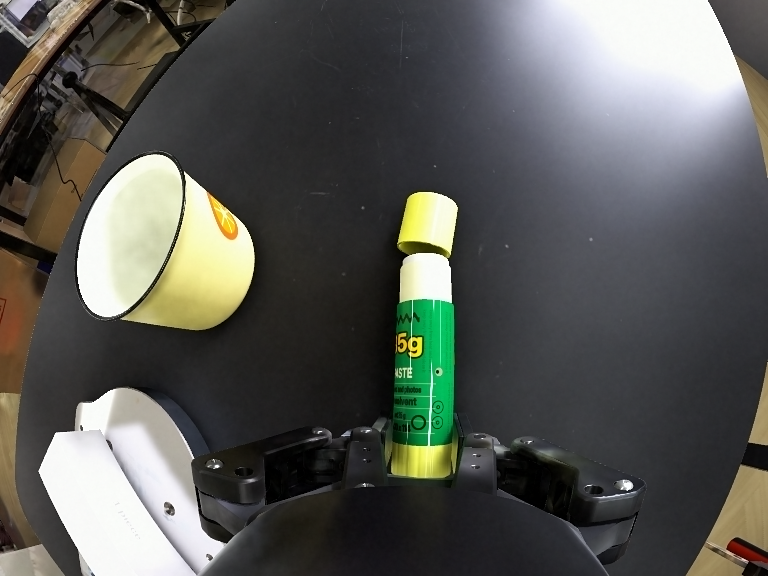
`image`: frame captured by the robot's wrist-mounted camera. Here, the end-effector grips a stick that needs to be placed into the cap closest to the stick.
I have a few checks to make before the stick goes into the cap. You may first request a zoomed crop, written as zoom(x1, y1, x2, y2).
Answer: zoom(260, 200, 510, 450)
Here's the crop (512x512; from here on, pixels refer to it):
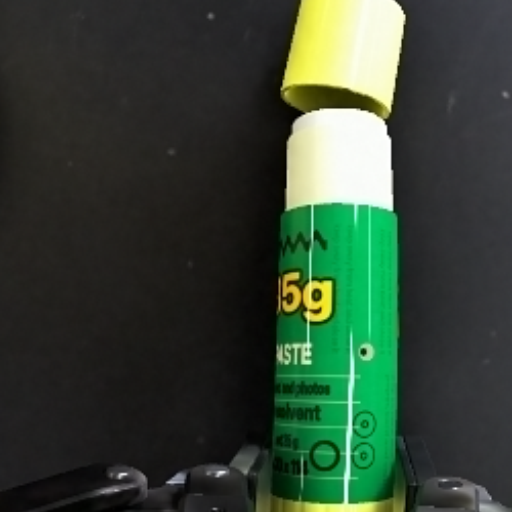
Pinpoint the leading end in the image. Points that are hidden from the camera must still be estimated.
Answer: [339, 125]
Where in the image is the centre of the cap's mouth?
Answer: [334, 104]
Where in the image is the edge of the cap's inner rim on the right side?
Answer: [385, 114]
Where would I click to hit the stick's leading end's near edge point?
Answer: [342, 107]
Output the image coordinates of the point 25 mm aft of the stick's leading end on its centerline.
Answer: [338, 217]
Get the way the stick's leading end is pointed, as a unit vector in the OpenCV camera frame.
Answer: [0.04, -0.95, 0.30]
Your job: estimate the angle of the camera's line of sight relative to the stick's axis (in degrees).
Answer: 68.1
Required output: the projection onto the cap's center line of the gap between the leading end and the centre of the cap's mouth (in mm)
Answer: 6.7
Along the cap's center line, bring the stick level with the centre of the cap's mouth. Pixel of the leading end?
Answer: [343, 102]
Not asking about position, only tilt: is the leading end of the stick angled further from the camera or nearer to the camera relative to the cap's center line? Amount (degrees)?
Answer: 5.8° further
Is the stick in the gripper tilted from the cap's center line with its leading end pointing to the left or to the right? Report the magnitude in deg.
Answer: 10.3° left
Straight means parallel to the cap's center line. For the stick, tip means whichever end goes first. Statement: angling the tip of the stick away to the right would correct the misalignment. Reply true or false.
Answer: true
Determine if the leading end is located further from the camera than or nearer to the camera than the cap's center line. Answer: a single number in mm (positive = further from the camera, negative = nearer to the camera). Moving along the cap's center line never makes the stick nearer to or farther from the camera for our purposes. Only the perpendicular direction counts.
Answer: -3.6
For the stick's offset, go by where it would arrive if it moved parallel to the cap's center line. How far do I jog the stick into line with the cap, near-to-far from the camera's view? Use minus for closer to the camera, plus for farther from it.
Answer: +3.6 mm
